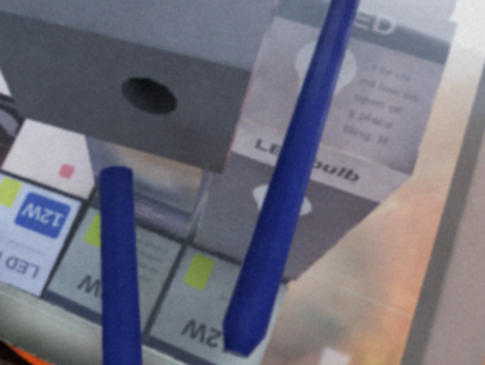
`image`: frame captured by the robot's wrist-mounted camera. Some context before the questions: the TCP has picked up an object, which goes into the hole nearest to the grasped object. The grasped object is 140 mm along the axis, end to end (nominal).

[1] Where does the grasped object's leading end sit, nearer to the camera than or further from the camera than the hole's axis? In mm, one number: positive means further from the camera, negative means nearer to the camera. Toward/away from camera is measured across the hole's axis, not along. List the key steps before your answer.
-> Leading end at [116, 172], hole at [148, 96]
Gap along the axis ≈ 19.3 mm
Pushed straight in, it lands at [143, 104]
Its miss has a component of 8.7 px further from the camera
Scale that way ≈ 2.3 px/mm
Offset = 8.7 / 2.3 = 3.8 mm
Answer: 3.8
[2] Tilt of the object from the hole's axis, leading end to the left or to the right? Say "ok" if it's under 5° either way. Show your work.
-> Leading end at [116, 172]
30 mm back along its center line: [120, 301]
If it were straight, that would be at [68, 291]
The difference has a component of 52.3 px to the right
At about 4.57 px/mm, that's 52.3 / 4.57 = 11.4 mm
Its rear end leans asin(11.4 / 30) = 22° that way, so its leading end points to the left
Answer: Left
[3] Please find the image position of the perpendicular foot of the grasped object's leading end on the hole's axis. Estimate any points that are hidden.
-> [121, 166]
